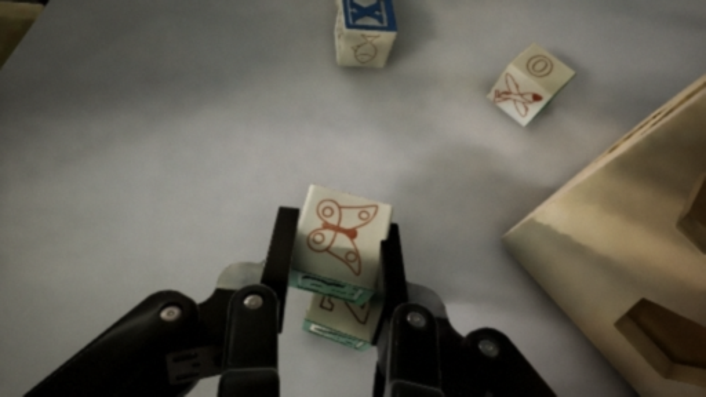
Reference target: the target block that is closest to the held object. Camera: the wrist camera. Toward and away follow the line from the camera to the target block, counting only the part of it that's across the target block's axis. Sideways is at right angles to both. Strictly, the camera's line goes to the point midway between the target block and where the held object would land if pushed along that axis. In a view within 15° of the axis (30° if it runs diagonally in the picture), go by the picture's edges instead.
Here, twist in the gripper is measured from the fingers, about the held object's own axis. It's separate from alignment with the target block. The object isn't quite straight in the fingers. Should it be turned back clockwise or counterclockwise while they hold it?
It should be turned back counterclockwise, 8 degrees.
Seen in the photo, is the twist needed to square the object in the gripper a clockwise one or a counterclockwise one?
It's a counterclockwise twist.
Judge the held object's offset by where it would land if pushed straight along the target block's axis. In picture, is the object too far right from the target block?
No
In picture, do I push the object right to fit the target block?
Yes
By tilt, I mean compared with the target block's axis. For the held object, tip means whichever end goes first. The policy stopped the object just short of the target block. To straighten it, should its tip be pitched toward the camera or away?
Its tip should be pitched toward the camera.
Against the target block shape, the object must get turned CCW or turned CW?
CW
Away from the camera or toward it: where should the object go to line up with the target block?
Toward it
